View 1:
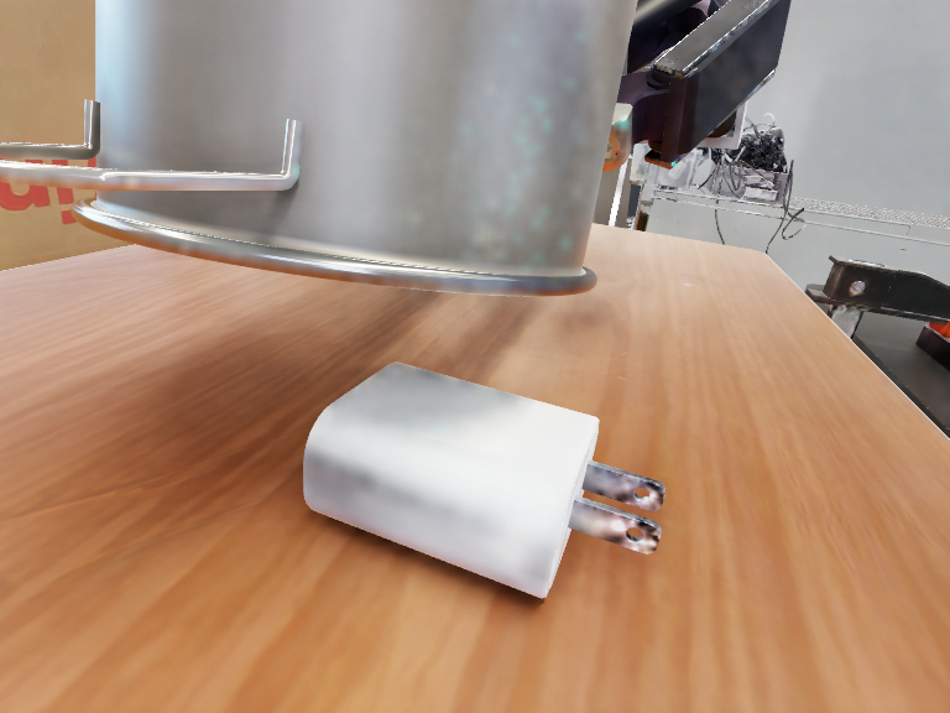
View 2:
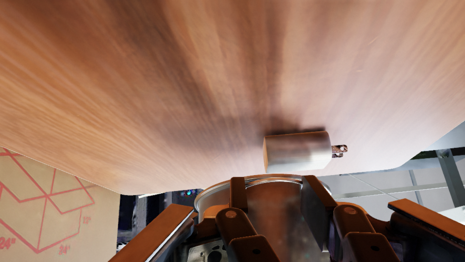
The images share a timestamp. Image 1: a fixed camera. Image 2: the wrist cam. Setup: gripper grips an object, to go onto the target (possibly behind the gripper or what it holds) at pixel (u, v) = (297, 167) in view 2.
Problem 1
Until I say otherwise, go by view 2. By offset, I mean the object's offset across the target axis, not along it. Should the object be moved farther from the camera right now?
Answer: Yes

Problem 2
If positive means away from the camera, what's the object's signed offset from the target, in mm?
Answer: -14 mm

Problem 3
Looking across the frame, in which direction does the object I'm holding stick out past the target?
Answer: To the left.

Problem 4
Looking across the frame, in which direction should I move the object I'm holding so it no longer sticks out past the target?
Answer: To the right.

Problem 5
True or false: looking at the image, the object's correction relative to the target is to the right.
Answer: True

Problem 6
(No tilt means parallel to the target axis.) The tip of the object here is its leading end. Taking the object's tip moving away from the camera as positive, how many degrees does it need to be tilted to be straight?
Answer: -8.6°

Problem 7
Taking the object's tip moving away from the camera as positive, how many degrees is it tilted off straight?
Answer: 8.6°
